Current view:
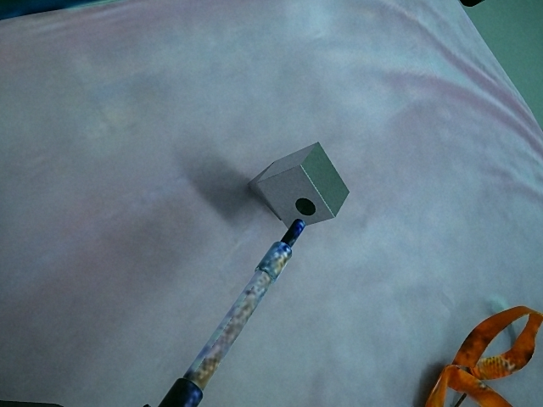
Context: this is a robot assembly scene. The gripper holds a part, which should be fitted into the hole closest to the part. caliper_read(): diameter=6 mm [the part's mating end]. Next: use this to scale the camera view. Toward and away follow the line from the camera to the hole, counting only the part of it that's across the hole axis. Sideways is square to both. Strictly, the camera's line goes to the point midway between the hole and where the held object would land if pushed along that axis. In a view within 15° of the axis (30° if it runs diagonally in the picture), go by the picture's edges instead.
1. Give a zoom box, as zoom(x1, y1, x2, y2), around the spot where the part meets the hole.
zoom(230, 170, 330, 270)
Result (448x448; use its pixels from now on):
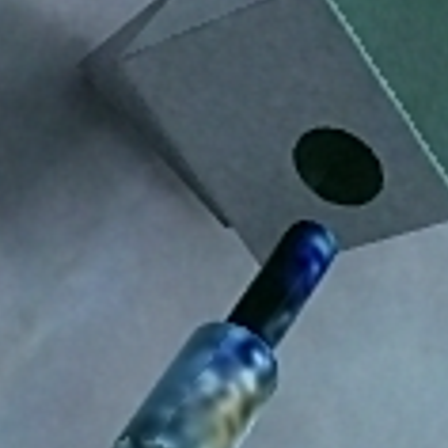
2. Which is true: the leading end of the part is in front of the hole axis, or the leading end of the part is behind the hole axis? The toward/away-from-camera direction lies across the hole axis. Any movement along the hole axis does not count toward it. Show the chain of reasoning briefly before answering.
Leading end at (315, 238), hole at (337, 167)
Gap along the axis ≈ 14.6 mm
Pushed straight in, it lands at (365, 160)
Its miss has a component of 20.8 px toward the viewer
Scale that way ≈ 6.45 px/mm
Offset = 20.8 / 6.45 = 3.2 mm
Answer: In front
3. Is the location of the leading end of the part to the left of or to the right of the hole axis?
Right
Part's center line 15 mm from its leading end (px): (255, 328)
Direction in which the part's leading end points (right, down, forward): [0.45, -0.58, 0.68]
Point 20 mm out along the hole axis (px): (266, 274)
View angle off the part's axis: 47°
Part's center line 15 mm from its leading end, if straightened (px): (257, 326)
